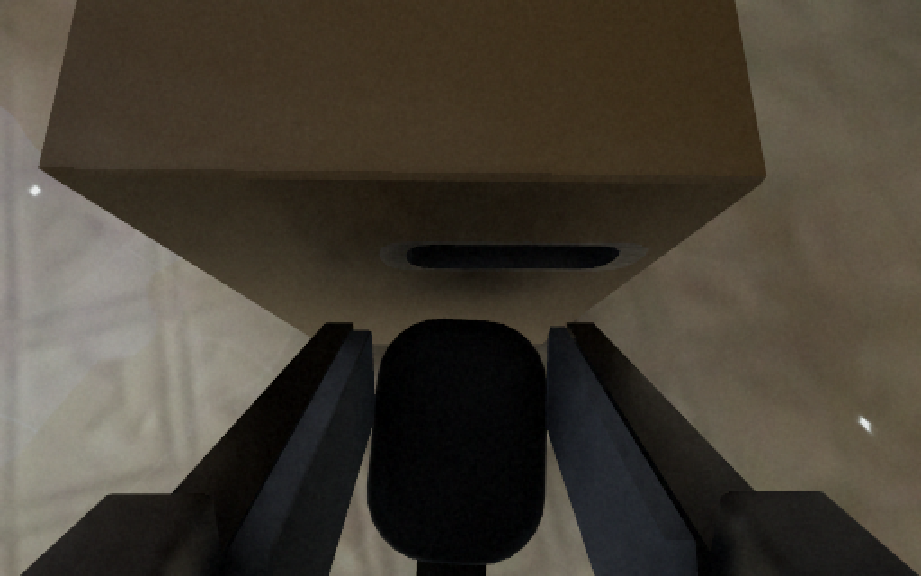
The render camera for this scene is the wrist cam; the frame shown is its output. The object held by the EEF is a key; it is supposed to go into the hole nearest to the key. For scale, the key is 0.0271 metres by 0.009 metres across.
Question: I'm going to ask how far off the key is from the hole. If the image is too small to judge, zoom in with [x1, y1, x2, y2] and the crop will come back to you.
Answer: [300, 36, 840, 576]
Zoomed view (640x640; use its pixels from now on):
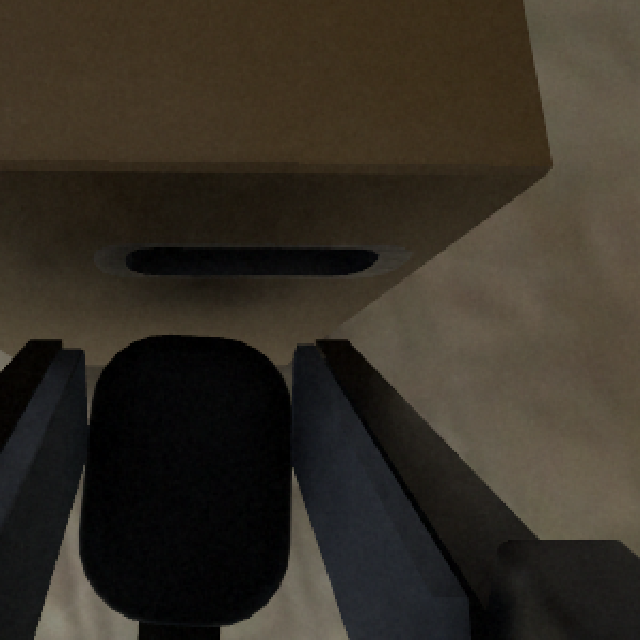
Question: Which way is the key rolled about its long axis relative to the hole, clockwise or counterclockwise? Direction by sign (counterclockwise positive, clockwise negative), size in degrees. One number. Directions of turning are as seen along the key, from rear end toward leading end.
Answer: 3
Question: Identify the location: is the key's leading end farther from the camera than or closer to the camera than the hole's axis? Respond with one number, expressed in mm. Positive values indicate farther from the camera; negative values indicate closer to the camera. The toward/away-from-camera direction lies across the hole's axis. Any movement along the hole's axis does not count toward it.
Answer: 17.6
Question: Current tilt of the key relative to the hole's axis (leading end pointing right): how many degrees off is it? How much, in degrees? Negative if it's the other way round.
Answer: 4
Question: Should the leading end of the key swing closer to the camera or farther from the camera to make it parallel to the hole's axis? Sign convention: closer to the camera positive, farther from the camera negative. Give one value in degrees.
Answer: -1
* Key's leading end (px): (196, 337)
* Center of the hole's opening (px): (250, 262)
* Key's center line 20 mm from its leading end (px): (187, 487)
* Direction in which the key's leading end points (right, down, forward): [0.06, -0.97, 0.24]
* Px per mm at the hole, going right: 9.0
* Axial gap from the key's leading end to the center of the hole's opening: 4.9 mm
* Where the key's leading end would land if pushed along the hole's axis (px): (195, 303)
